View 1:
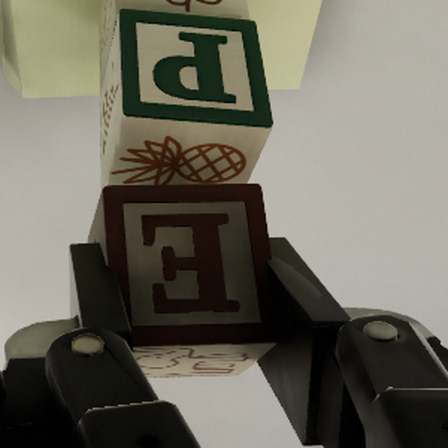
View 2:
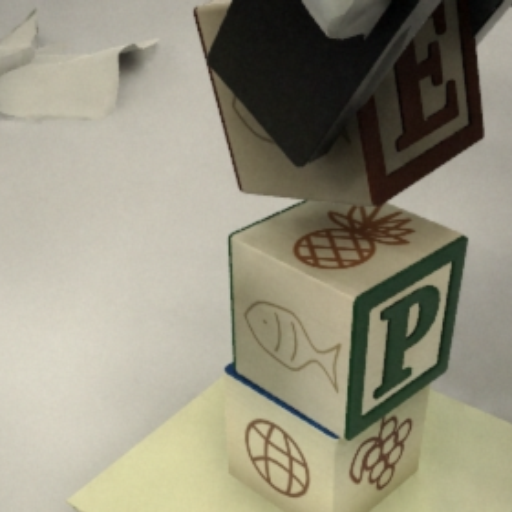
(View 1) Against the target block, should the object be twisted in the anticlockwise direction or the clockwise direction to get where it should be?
clockwise
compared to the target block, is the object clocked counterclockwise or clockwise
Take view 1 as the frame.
counterclockwise
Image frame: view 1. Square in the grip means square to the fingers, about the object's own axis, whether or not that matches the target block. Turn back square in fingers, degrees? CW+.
-2.3°
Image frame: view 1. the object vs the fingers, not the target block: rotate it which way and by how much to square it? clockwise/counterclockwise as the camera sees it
counterclockwise, 2.3°
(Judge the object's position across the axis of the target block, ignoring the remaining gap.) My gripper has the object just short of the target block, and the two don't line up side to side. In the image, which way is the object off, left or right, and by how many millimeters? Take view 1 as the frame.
Left, 3.7 mm
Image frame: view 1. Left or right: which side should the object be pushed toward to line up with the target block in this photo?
right
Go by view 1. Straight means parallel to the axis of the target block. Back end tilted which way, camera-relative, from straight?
Away from the camera.
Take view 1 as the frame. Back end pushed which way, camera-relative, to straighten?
Toward the camera.
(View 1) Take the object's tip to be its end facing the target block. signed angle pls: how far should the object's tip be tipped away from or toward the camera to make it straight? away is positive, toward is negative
+14.3°
